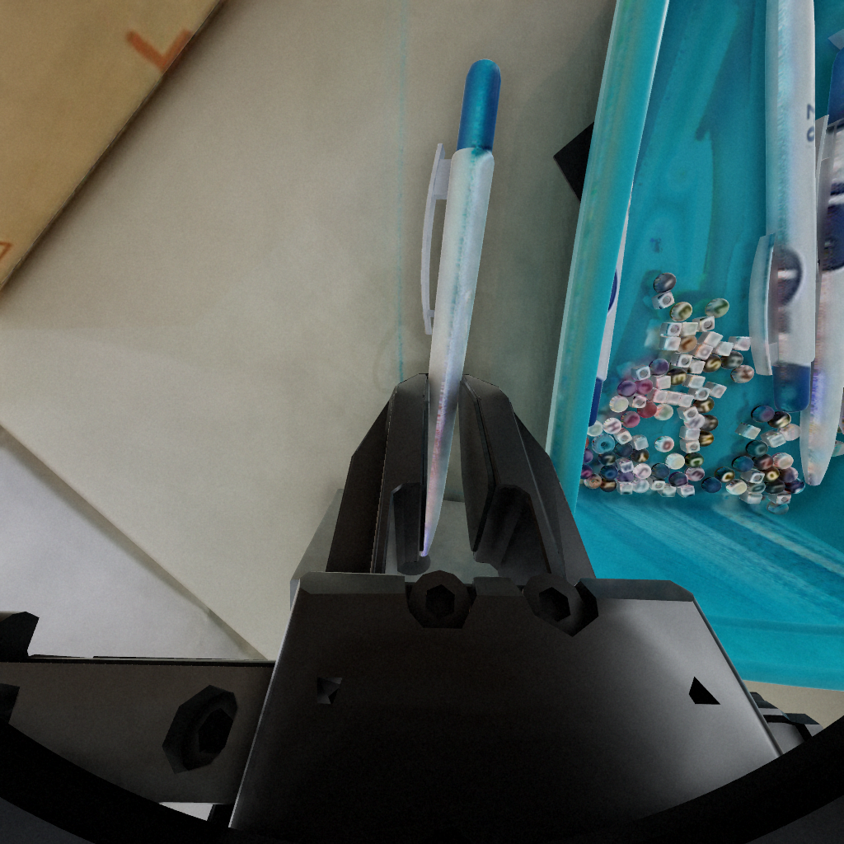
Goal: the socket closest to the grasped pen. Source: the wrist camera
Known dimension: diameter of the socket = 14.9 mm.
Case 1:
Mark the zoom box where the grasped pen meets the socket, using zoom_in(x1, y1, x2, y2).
zoom_in(370, 470, 510, 610)
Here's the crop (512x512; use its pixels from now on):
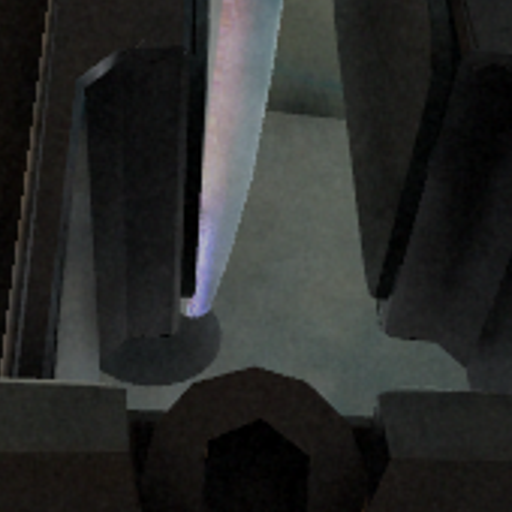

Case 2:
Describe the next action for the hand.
Shift the grasped pen 4.1 mm left and 3.8 mm toward the camera. Then slide it straight in.

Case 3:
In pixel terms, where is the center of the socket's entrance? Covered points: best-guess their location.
x=147, y=329

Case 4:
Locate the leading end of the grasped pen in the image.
x=191, y=308

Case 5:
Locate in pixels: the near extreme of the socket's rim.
x=138, y=385

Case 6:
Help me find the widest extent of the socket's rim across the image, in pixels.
149 px

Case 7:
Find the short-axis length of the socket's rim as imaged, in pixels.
107 px

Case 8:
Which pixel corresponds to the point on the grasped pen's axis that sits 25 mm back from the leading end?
x=218, y=93

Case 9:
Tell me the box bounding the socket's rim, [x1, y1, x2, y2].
[72, 278, 221, 386]

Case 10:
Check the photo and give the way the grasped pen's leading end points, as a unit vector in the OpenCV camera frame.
[-0.10, 0.95, 0.30]

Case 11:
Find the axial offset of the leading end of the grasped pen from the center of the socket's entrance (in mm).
0.0 mm

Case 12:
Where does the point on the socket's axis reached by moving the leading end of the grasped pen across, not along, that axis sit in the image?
x=147, y=328

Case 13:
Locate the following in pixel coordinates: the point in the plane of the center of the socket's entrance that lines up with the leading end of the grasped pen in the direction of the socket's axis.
x=191, y=309
